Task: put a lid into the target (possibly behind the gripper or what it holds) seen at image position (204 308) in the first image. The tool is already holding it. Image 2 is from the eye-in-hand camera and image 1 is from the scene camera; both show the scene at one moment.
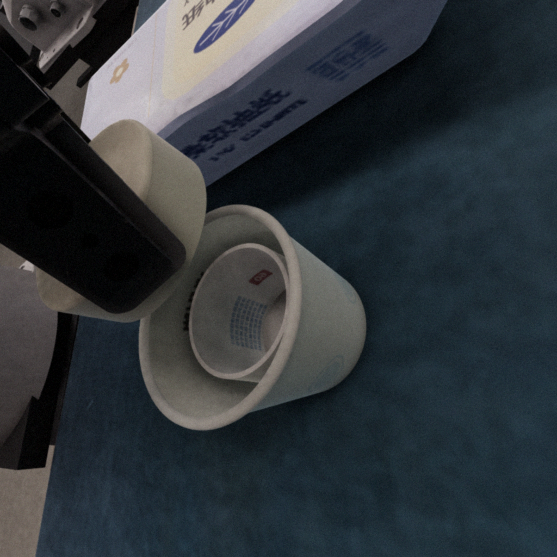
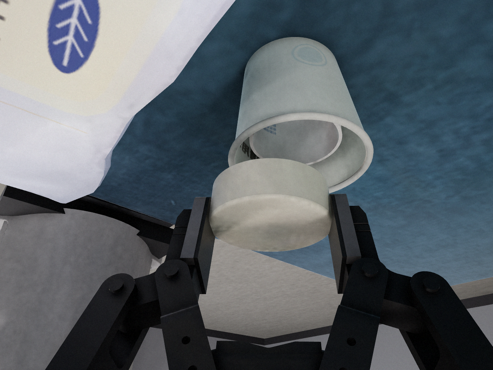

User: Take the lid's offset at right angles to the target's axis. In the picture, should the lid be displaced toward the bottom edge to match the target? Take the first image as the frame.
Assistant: Yes
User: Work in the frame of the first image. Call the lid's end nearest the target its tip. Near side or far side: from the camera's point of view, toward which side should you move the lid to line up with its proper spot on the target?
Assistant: Near side
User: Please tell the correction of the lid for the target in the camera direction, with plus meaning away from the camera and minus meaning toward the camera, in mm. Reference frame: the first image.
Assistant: -10 mm
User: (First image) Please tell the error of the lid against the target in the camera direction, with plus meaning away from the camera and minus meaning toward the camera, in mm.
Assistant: +10 mm
